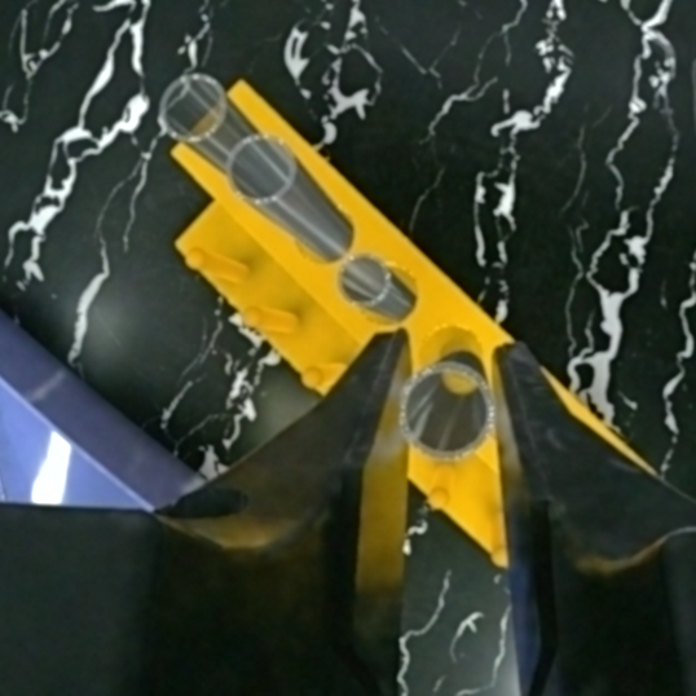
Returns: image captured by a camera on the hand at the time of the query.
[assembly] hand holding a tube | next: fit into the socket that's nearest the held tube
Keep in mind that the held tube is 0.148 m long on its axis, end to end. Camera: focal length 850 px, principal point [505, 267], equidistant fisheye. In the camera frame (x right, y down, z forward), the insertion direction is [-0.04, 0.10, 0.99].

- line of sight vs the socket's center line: 2 degrees
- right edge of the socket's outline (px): [482, 355]
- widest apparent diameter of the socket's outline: 62 px
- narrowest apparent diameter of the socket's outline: 61 px
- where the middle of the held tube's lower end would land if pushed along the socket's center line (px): [463, 370]
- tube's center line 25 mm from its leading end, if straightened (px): [461, 374]
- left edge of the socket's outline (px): [420, 355]

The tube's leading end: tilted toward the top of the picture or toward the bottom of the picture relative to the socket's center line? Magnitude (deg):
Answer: 1 degree up
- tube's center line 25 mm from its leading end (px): [461, 375]

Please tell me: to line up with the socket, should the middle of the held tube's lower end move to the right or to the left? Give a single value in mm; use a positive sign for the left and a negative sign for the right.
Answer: 4.2
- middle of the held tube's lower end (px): [462, 372]
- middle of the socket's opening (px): [451, 355]

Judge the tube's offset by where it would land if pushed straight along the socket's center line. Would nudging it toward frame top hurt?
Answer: No
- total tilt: 1 degree
